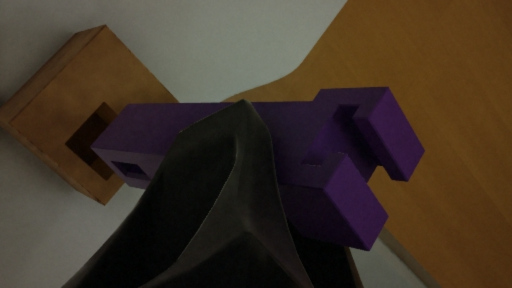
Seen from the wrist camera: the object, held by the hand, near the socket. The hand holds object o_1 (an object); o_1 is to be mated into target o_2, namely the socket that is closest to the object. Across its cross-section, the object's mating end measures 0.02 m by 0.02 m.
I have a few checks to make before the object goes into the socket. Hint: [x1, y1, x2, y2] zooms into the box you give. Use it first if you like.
[30, 60, 190, 220]
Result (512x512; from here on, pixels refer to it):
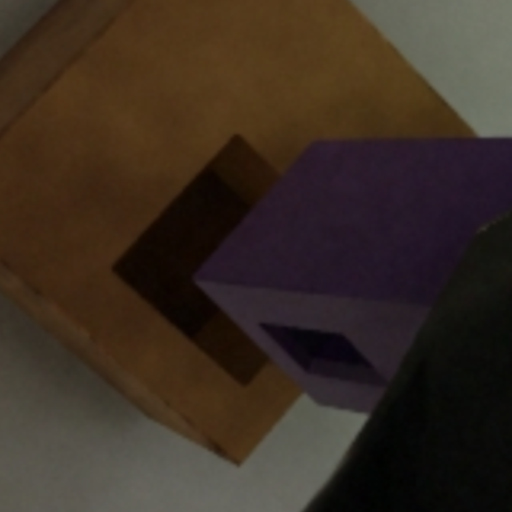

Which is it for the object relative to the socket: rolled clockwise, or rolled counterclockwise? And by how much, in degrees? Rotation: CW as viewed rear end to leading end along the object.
Clockwise, 1.5°

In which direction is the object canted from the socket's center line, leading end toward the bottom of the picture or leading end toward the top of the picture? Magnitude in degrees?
Down, 4.1°

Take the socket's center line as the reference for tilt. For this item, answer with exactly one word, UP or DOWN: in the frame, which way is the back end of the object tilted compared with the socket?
UP

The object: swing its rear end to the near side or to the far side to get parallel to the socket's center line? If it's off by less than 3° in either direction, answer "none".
Near side
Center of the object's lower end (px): (307, 271)
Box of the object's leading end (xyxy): [186, 142, 418, 399]
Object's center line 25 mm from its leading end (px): (436, 283)
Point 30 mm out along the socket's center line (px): (333, 284)
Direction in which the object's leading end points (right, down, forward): [-0.66, -0.04, 0.75]
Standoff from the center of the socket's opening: 21.3 mm
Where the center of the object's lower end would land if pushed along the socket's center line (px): (244, 256)
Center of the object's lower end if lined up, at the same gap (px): (304, 276)
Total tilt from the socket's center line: 9.4°
